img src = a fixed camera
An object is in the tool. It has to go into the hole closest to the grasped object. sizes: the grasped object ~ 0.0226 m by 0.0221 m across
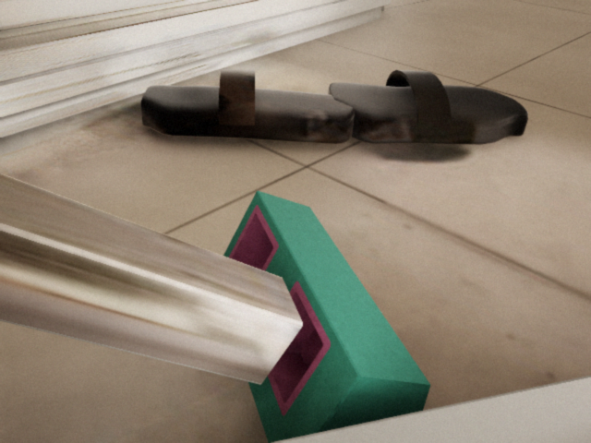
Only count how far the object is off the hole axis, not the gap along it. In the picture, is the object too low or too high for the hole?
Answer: It's too high in the picture.
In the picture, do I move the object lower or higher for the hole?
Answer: Move it lower in the picture.
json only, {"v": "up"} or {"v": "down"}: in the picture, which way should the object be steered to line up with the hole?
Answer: {"v": "down"}
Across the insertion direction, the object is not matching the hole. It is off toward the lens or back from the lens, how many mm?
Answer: Toward the lens, 5.5 mm.
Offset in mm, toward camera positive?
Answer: 5.5 mm
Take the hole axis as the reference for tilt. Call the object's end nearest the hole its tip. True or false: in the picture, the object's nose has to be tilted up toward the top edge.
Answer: True
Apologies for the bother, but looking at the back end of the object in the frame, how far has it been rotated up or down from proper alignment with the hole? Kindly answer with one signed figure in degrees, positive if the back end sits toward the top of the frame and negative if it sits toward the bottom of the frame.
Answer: +7°
